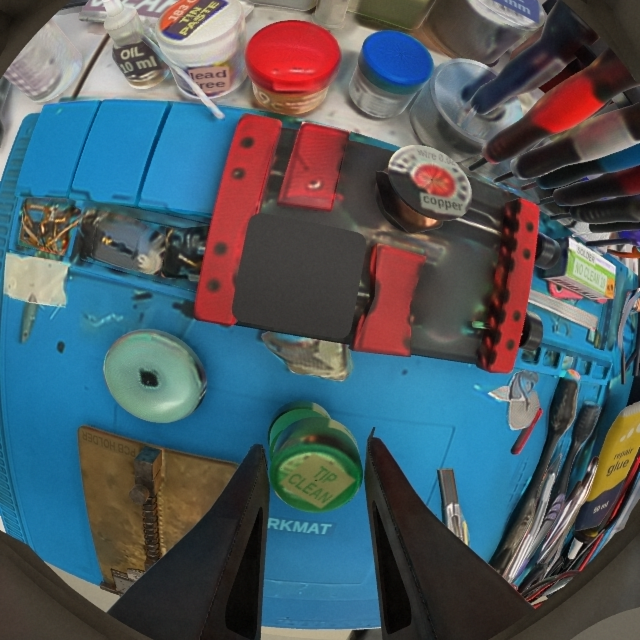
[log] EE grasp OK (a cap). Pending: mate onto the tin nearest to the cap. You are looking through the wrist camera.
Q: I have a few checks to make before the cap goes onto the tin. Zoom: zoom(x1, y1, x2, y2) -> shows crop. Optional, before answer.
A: zoom(220, 360, 410, 550)
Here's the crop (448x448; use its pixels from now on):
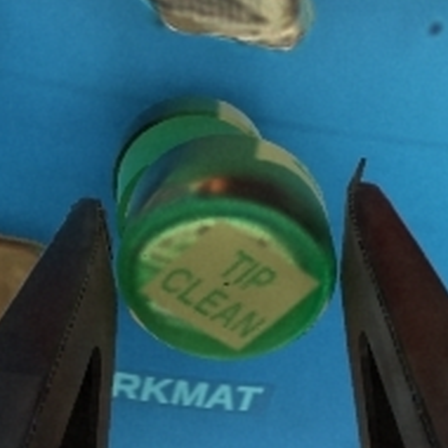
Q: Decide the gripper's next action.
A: Swing the cap's back end 7 degrees right, pivoting on its leading end. Shift the cap 4.1 mm left and 1.6 mm away from the camera. Then push it straight on.
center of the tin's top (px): (199, 221)
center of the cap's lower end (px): (227, 223)
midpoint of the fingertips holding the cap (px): (227, 219)
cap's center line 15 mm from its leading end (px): (226, 275)
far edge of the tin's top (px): (214, 288)
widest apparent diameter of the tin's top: 167 px
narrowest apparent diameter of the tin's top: 143 px
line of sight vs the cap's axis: 29 degrees
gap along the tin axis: 4.9 mm
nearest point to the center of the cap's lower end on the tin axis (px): (202, 236)
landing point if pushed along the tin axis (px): (223, 208)
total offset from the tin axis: 4.4 mm
